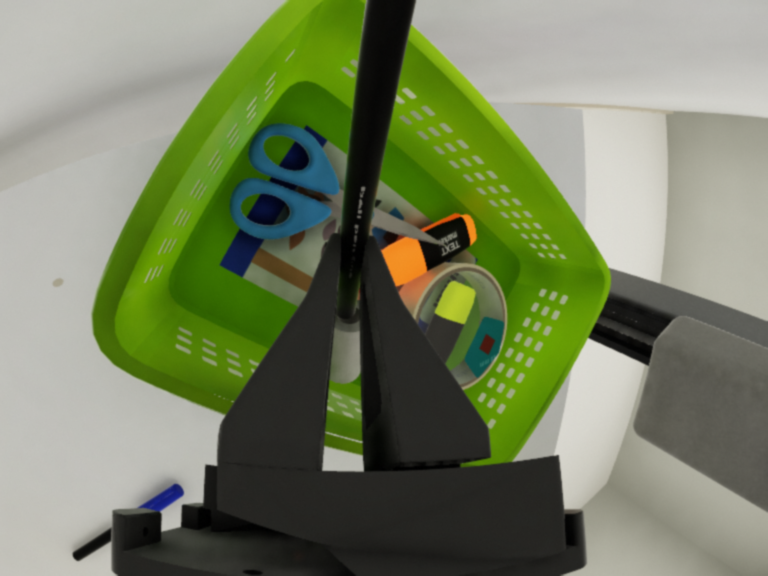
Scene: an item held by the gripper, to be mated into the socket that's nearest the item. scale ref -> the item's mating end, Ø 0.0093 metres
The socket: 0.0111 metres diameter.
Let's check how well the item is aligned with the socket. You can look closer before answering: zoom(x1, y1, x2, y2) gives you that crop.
zoom(310, 240, 410, 340)
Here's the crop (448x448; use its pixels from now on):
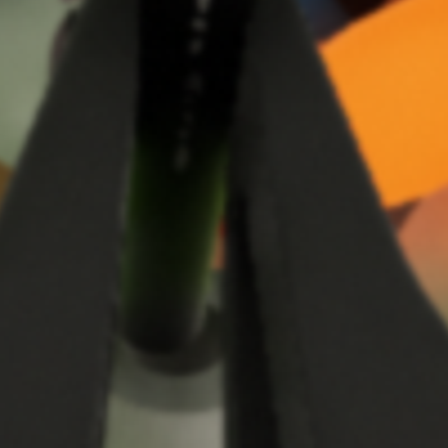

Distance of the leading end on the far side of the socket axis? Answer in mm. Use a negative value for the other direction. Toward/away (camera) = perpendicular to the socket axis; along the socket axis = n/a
0.8
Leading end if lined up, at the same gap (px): x=175, y=324

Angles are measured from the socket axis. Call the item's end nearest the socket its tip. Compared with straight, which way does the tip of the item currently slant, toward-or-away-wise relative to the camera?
Away from the camera

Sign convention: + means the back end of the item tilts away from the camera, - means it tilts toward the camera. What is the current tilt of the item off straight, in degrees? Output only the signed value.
-15
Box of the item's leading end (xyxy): [109, 274, 203, 358]
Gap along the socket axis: 1.3 mm
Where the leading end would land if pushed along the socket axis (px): x=155, y=324
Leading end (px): x=156, y=315
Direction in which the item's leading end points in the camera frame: [-0.15, 0.51, 0.85]

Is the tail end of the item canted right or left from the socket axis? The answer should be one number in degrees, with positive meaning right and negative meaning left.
0
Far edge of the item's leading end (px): x=161, y=274
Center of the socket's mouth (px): x=173, y=333
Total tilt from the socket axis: 15°
